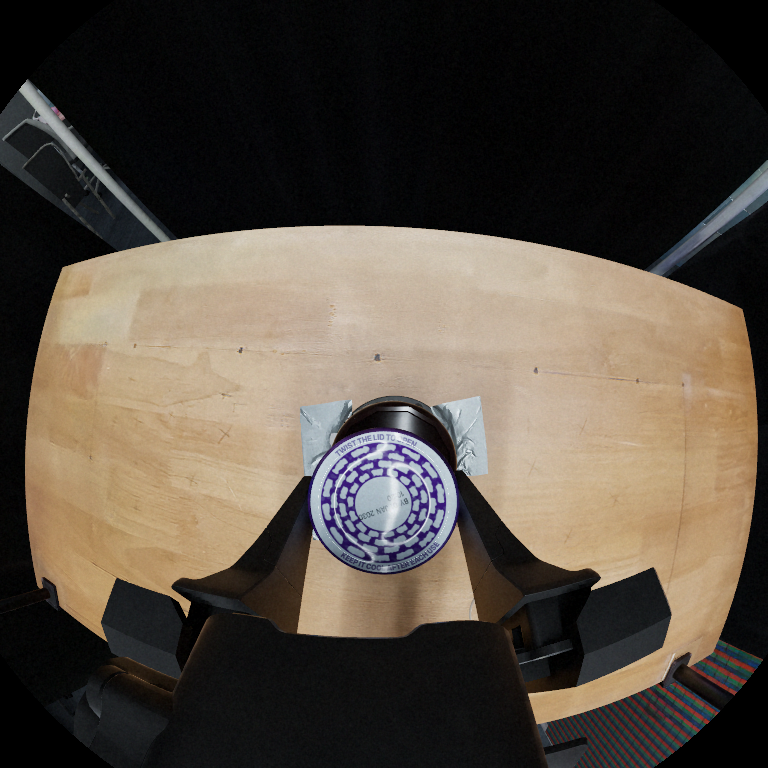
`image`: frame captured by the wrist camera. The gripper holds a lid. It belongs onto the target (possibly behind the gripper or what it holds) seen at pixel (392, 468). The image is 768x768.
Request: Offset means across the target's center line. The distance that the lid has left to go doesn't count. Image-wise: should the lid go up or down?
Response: Up
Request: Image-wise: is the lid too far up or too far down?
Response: Too far down
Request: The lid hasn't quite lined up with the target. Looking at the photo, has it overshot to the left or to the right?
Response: It has overshot to the left.
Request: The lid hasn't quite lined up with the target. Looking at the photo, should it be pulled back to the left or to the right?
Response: It should be pulled back to the right.
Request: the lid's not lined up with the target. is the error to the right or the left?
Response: to the left
